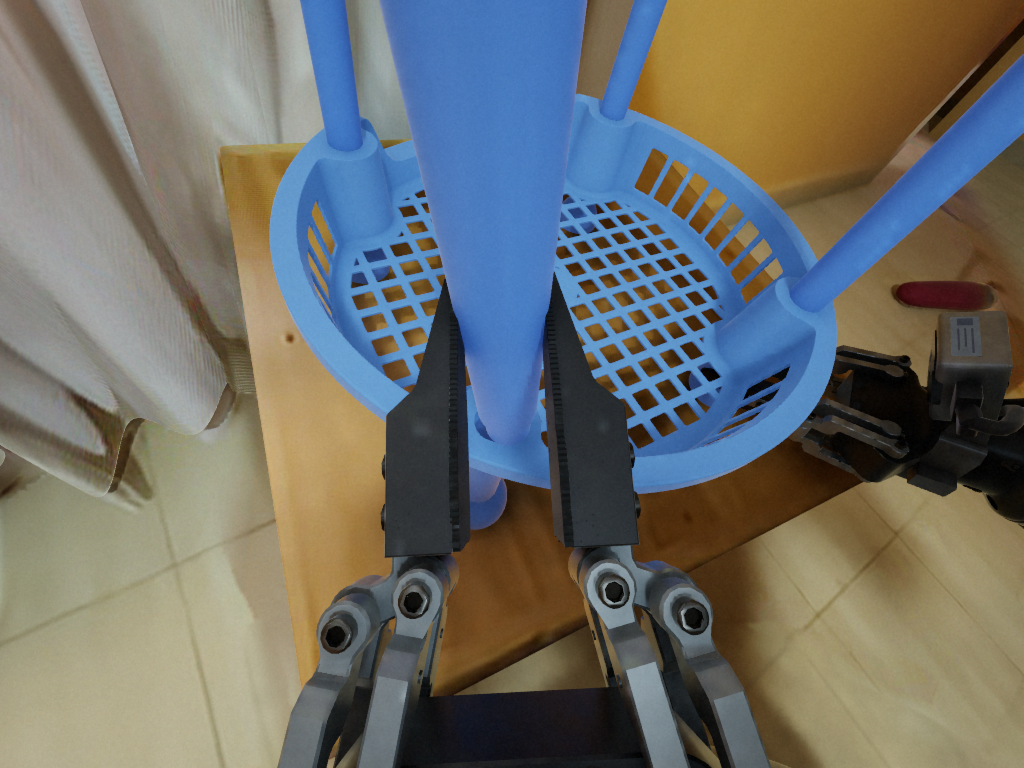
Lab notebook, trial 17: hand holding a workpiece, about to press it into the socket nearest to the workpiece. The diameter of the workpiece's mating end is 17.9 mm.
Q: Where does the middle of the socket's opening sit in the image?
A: [496, 421]
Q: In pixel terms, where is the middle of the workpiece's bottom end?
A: [508, 424]
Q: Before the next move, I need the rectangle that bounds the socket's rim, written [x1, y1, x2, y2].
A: [474, 402, 518, 441]
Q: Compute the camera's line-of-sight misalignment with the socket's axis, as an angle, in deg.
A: 28°
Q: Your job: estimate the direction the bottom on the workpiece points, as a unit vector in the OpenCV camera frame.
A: [0.01, 0.40, 0.92]
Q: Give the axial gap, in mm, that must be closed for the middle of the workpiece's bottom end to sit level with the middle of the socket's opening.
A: 8.6 mm
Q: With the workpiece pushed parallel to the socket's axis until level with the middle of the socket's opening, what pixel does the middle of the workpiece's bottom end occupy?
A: [504, 433]
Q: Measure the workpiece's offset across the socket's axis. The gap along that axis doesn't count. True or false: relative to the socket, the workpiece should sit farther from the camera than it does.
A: True
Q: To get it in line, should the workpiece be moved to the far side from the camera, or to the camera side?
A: To the far side from the camera, 4.4 mm.
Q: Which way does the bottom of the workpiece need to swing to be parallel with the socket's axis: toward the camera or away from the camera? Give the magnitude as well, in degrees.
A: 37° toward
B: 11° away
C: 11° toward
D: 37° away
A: C
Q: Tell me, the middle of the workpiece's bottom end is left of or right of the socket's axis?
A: right
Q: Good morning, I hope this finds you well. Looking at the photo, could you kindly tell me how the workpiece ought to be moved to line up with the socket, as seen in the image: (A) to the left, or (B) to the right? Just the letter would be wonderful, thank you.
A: A
